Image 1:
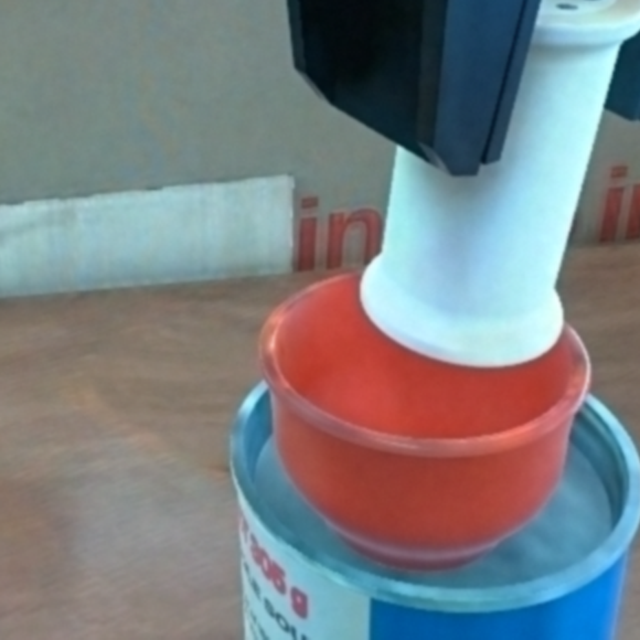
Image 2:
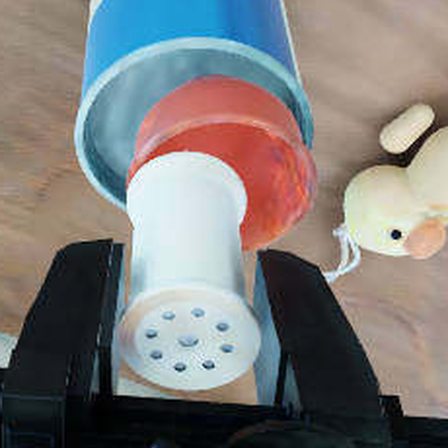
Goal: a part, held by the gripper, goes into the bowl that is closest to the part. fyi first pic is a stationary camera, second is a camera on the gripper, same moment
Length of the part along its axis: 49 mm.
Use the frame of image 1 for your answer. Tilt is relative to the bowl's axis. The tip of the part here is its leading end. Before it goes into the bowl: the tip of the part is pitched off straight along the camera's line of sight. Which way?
Away from the lens

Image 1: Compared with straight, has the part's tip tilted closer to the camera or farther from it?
Farther from the camera.

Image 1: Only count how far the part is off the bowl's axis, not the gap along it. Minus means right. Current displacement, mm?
-5.4 mm

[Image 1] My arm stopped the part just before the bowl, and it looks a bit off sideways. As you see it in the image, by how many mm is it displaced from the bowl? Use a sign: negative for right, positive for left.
-5.4 mm

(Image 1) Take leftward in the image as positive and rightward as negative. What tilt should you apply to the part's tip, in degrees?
-6°

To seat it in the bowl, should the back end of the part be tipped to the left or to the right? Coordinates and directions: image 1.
left

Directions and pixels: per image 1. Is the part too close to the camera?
No.
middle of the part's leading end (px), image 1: (458, 304)
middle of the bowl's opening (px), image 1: (418, 343)
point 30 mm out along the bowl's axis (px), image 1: (427, 154)
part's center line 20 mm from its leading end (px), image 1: (482, 188)
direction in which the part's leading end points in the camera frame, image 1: [-0.02, 0.87, 0.50]
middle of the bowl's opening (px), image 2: (220, 191)
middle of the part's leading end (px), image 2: (185, 200)
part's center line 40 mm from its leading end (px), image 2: (187, 310)
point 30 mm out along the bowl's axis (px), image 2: (228, 281)
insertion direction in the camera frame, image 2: [0.08, -0.65, 0.76]
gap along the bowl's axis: 3.0 mm
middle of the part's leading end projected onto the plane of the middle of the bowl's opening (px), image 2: (185, 192)
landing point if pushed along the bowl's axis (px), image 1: (457, 321)

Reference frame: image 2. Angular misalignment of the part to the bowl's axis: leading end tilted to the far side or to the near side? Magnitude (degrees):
far side, 7°

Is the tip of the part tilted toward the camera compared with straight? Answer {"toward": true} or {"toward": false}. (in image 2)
{"toward": false}
